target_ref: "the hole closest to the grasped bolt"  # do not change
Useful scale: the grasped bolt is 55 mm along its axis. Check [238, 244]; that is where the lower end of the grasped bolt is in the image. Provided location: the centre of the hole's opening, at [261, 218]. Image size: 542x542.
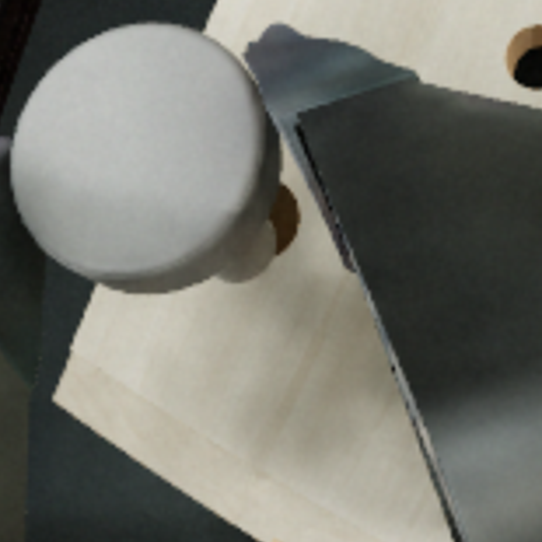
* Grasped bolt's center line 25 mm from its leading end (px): [199, 208]
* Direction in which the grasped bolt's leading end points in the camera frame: [0.29, 0.32, 0.90]
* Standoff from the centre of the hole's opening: 11 mm
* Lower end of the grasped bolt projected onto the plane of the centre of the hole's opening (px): [262, 249]
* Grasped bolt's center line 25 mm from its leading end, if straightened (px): [167, 230]
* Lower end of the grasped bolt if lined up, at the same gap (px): [237, 212]

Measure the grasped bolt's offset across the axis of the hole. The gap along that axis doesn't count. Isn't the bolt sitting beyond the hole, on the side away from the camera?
No

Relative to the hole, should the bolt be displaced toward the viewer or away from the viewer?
Away from the viewer

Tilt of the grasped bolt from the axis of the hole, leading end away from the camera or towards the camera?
Away

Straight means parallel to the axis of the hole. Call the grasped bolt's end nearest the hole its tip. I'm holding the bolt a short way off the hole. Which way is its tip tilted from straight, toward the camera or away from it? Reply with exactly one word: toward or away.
away

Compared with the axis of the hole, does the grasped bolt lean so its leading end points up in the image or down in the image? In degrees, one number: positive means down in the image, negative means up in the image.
10.5

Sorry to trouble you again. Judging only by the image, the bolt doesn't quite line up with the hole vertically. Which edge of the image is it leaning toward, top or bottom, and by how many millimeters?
Bottom, 6 mm

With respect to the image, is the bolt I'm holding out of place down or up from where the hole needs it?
down
